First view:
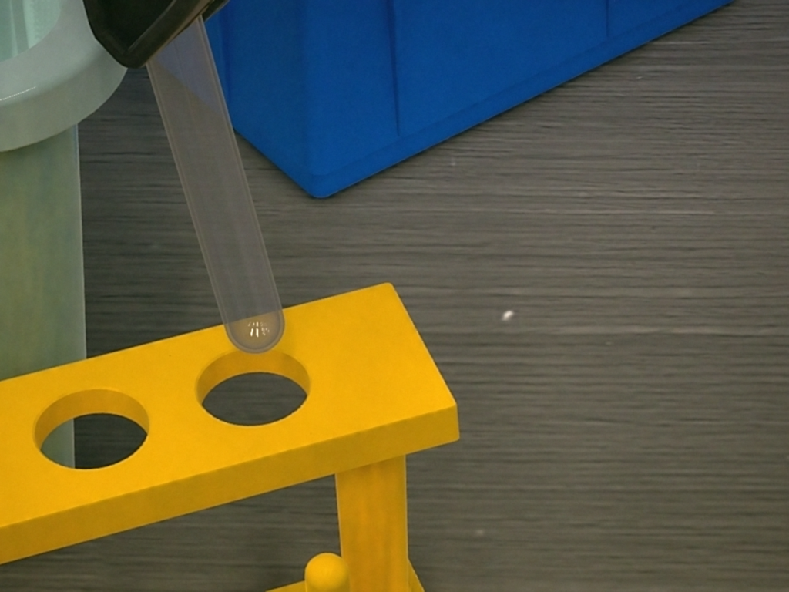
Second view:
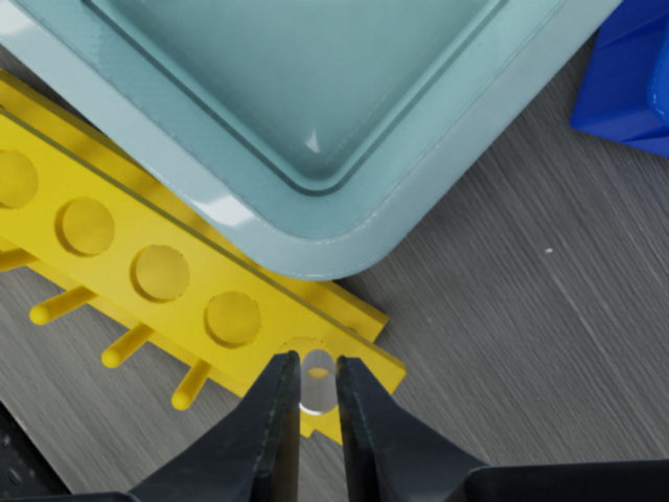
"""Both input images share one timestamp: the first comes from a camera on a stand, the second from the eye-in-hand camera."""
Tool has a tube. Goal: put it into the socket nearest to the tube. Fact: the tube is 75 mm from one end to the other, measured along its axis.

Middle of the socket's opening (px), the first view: (253, 385)
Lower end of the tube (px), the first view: (261, 348)
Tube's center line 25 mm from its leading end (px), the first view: (230, 239)
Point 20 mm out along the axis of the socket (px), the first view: (246, 306)
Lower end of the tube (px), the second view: (318, 363)
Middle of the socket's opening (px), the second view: (304, 364)
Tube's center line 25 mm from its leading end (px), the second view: (317, 370)
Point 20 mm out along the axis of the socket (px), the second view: (302, 383)
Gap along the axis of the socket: 4.6 mm
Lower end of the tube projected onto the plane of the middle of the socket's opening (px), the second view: (318, 360)
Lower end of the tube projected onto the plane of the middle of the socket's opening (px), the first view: (263, 365)
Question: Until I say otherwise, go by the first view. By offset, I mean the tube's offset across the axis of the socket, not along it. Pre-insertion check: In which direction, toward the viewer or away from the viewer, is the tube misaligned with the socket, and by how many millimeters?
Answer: Away from the viewer, 5.1 mm
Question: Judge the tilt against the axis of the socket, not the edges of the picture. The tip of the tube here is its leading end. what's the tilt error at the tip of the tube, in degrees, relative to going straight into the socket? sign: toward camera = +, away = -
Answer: +9°
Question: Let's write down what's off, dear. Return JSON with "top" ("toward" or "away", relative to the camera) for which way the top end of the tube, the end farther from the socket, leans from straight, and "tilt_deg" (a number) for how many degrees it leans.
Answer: {"top": "away", "tilt_deg": 9}
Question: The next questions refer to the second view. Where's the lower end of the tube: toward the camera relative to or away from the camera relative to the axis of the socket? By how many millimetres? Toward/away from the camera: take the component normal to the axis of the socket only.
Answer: Toward, 2.2 mm
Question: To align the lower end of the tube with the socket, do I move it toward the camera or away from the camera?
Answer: Away
